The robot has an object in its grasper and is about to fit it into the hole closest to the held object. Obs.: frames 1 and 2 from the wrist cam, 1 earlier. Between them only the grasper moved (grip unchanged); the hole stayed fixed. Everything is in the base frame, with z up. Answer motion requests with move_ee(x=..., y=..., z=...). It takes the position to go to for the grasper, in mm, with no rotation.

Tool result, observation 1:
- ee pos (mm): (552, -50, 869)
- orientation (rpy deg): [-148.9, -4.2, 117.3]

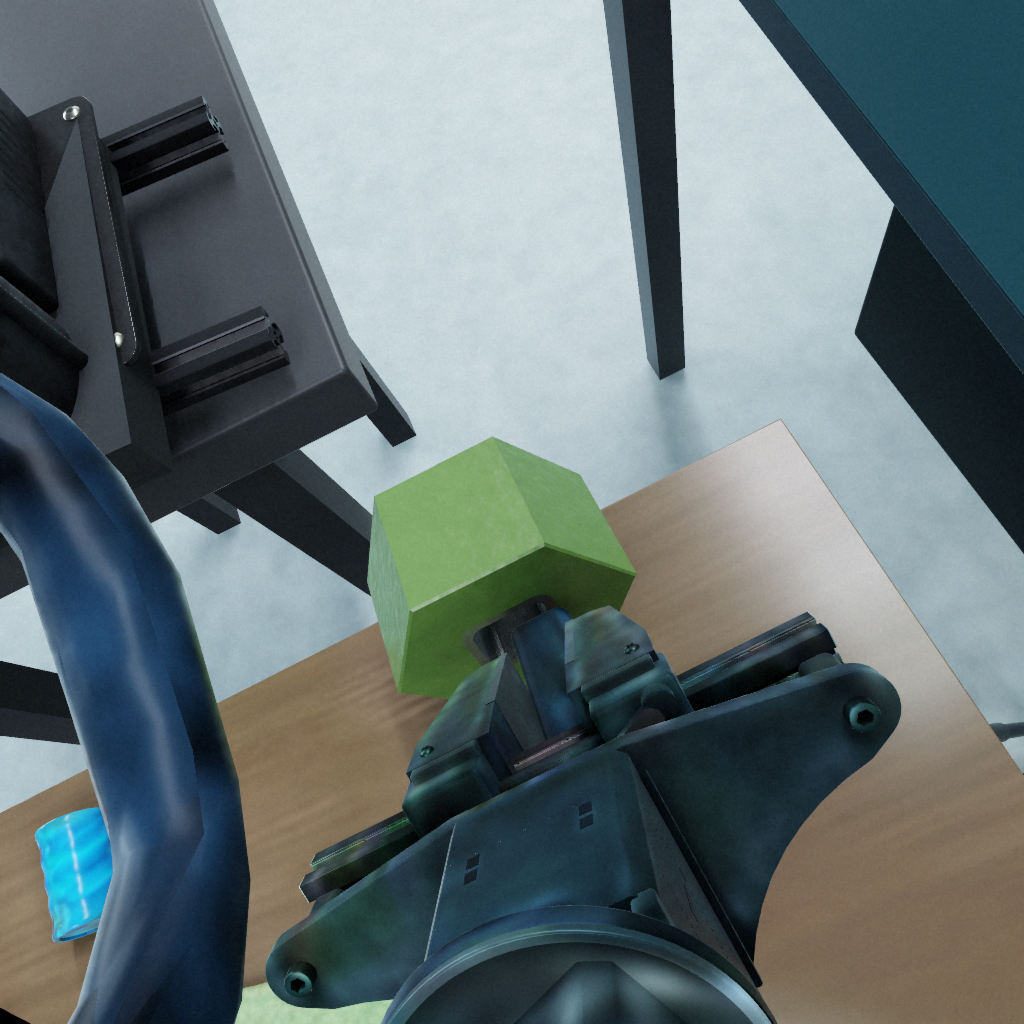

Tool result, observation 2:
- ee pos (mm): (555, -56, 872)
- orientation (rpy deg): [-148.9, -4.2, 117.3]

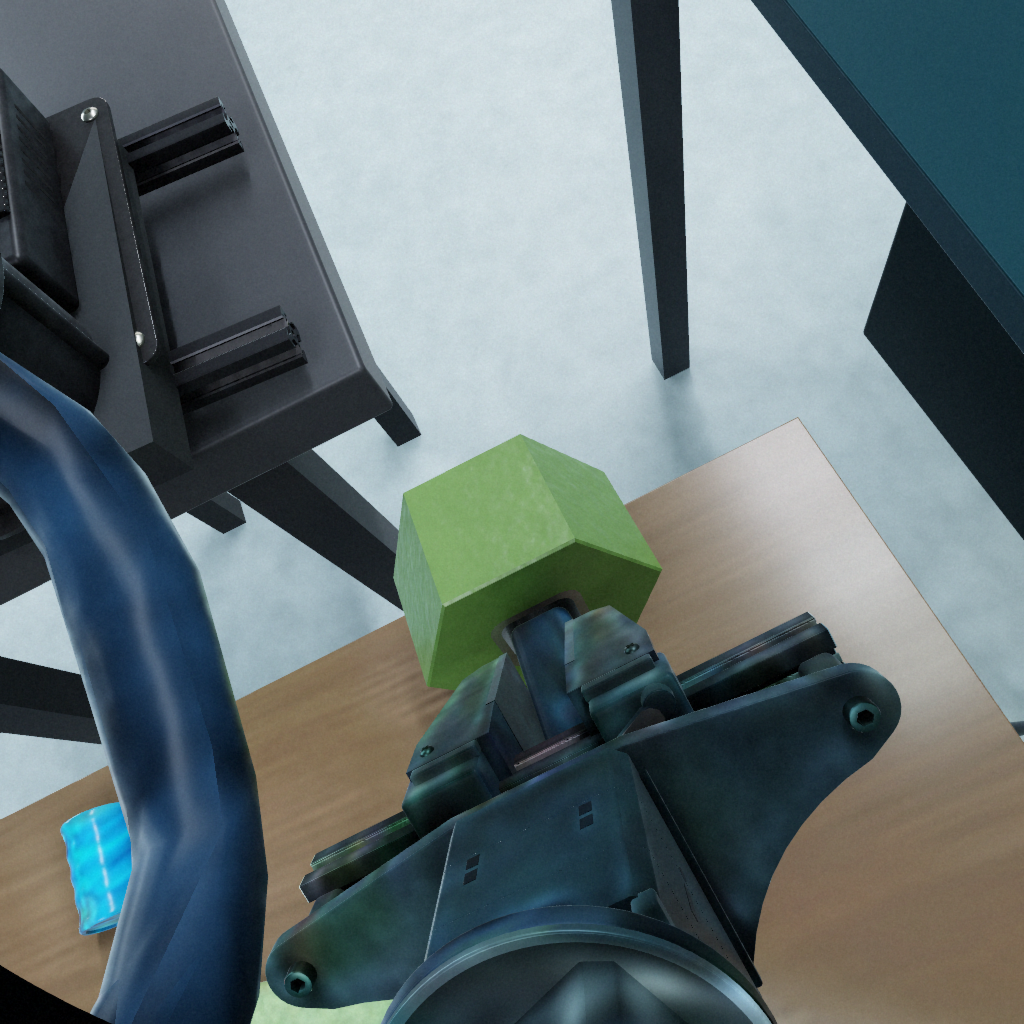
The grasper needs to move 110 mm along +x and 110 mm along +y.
move_ee(x=665, y=54, z=872)
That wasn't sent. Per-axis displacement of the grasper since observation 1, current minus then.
(3, -6, 3)
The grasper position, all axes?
(555, -56, 872)
